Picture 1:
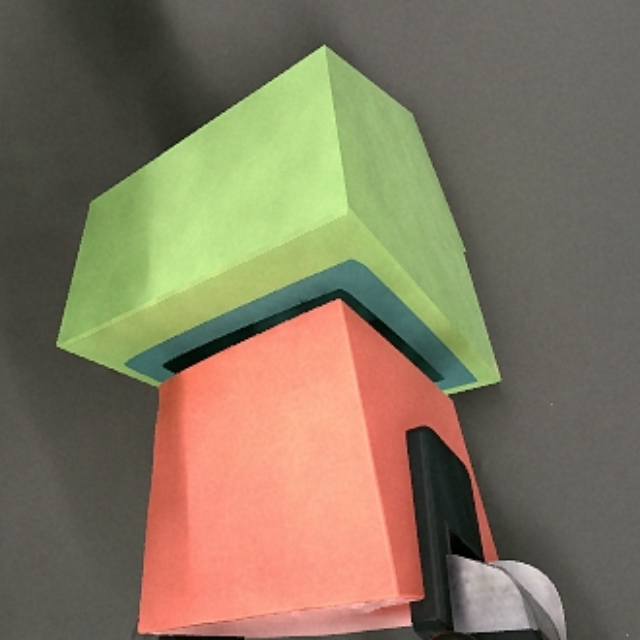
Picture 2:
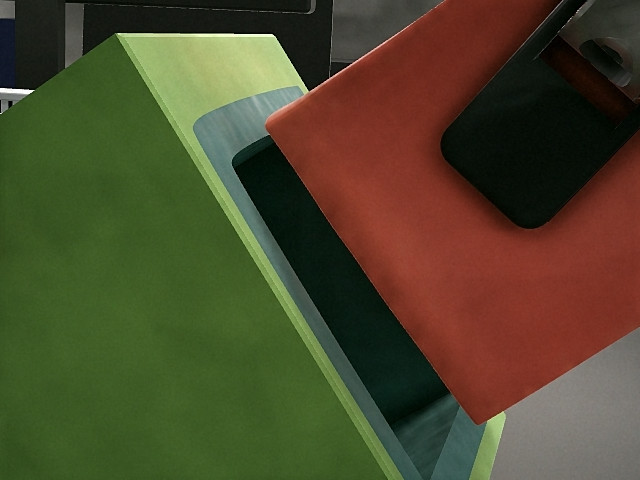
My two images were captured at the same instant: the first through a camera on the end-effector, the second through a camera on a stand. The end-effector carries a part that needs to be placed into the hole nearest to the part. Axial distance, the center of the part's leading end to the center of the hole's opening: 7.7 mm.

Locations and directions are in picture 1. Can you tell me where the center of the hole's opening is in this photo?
(305, 371)

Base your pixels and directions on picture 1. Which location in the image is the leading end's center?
(306, 390)

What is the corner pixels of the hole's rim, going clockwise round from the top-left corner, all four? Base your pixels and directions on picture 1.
(149, 363), (344, 286), (447, 379), (282, 422)

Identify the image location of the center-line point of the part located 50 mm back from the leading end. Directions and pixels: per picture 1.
(320, 595)

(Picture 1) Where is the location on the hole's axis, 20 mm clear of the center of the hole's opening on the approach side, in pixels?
(309, 437)

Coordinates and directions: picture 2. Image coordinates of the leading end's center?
(387, 242)

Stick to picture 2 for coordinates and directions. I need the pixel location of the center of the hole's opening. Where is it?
(361, 279)

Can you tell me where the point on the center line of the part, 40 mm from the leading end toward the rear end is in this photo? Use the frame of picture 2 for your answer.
(565, 120)

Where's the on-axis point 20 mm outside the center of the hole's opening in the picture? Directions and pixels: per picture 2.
(450, 227)

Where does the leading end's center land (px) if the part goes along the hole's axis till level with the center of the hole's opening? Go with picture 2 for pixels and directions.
(353, 262)

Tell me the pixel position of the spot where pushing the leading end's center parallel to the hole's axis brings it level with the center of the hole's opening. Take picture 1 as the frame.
(304, 365)

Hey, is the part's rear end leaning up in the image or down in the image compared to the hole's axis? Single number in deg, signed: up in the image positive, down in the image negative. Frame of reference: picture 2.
4

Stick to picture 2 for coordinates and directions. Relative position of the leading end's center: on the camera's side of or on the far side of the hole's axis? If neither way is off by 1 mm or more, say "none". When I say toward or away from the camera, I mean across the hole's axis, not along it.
far side

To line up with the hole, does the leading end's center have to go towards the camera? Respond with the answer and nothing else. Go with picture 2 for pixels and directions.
yes

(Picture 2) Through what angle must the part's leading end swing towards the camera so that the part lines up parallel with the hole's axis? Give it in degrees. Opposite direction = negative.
-2

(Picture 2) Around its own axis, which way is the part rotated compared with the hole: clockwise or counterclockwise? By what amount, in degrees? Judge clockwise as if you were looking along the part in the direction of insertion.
counterclockwise, 1°

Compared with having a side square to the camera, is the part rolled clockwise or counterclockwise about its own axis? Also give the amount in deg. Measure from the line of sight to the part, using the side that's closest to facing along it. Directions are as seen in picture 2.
counterclockwise, 3°
